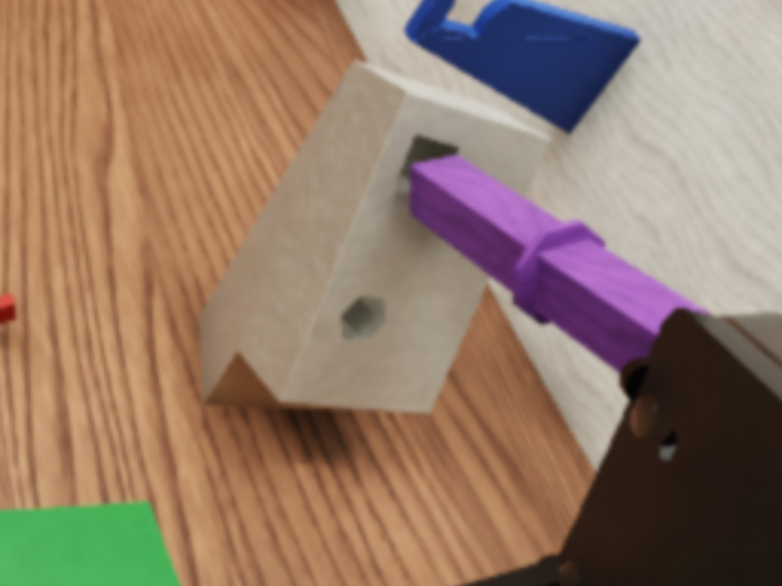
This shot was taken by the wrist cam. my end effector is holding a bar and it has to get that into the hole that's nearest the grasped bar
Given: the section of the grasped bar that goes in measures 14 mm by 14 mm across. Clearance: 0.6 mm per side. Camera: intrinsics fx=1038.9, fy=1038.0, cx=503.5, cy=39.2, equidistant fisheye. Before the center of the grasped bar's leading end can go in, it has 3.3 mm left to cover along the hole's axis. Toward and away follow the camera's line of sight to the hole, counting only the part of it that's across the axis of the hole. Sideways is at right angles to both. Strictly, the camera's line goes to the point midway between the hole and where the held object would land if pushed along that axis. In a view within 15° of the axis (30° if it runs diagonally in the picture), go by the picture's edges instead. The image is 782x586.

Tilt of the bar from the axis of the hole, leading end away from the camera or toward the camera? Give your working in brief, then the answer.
Leading end at (433, 184)
50 mm back along its center line: (546, 263)
If it were straight, that would be at (556, 268)
The difference has a component of 10.5 px toward the camera
At about 2.97 px/mm, that's 10.5 / 2.97 = 3.5 mm
Its tail end leans asin(3.5 / 50) = 4° that way, so its leading end points away from the camera
=> away
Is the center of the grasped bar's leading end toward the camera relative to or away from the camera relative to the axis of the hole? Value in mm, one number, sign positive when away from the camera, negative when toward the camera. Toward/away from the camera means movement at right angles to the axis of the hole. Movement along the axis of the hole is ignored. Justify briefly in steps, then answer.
Leading end at (433, 184), hole at (426, 167)
Gap along the axis ≈ 3.3 mm
Pushed straight in, it lands at (426, 179)
Its miss has a component of 6.9 px away from the camera
Scale that way ≈ 2.95 px/mm
Offset = 6.9 / 2.95 = 2.3 mm
=> +2.3
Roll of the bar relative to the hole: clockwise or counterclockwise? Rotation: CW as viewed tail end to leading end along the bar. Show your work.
Across its leading end, its midline runs from (433, 159) to (433, 209)
Matched to the hole, that would run from (444, 159) to (423, 209)
So it's rolled about 26° counterclockwise
=> counterclockwise
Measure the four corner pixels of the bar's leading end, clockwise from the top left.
(409, 164), (457, 154), (457, 203), (409, 214)
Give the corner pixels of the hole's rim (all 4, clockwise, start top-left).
(415, 134), (459, 147), (437, 199), (392, 188)
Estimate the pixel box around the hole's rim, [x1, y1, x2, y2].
[392, 134, 459, 199]
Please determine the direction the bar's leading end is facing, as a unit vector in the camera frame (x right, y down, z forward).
[-0.55, -0.24, 0.80]
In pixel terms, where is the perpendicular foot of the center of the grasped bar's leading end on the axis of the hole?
(433, 172)
